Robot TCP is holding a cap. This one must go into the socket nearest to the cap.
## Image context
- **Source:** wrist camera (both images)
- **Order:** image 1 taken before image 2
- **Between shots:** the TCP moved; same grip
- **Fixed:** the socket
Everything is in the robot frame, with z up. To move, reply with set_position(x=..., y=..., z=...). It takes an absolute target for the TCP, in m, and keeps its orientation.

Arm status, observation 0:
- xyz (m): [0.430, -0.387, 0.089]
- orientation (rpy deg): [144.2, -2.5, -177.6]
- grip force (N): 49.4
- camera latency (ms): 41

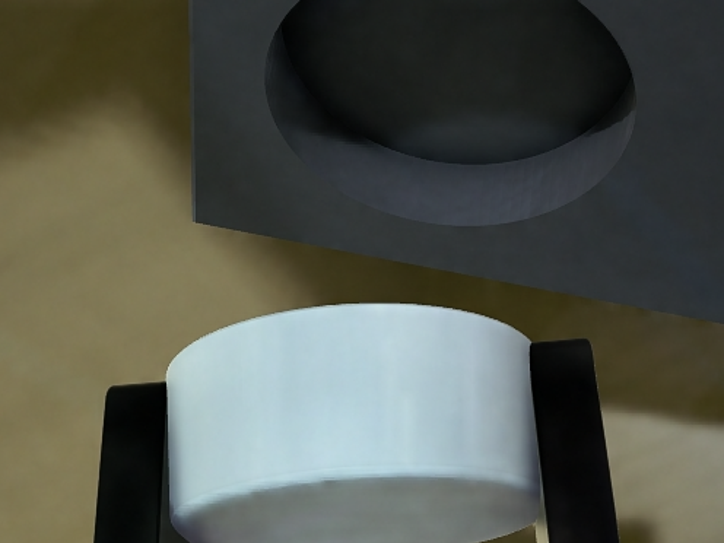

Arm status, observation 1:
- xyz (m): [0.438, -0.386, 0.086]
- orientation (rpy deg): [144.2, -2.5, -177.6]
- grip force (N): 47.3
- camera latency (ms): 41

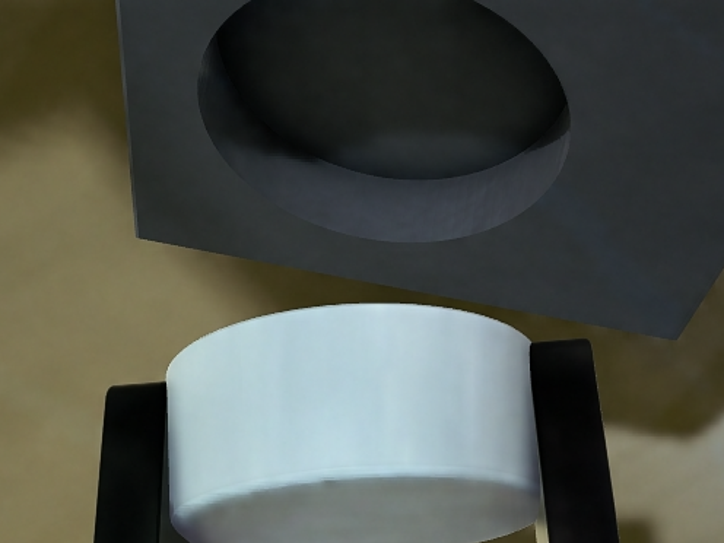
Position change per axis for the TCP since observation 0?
[0.008, 0.001, -0.003]
